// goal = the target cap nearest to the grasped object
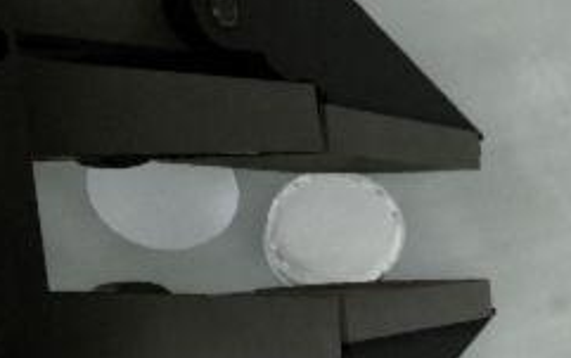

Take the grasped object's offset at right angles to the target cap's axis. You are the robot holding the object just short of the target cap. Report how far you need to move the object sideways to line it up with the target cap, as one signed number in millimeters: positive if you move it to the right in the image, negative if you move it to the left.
-2.3 mm
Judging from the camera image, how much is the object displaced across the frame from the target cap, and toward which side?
2.3 mm toward the right
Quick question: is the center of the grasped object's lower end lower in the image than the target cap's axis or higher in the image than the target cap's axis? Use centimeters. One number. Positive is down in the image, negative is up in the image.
-0.27
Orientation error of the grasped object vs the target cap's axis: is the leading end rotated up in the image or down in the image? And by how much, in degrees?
Unclear from this view: probably between 17 deg up and 16 deg down. A closer look or another angle would help.
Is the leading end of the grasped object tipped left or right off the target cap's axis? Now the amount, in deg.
Can't tell exactly from this view: somewhere between 22 deg left and 8 deg right. A closer look or another angle would help.
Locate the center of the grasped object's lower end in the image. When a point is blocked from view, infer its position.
[338, 229]
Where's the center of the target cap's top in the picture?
[329, 244]
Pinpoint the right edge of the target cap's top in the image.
[393, 243]
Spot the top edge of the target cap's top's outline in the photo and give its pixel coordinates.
[324, 186]
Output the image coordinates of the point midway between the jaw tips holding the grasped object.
[403, 227]
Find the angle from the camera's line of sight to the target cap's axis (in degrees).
8 deg
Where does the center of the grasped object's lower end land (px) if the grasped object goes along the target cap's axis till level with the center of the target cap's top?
[343, 228]
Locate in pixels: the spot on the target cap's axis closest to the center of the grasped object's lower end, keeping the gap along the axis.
[323, 245]
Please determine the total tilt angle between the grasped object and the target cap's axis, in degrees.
3 deg
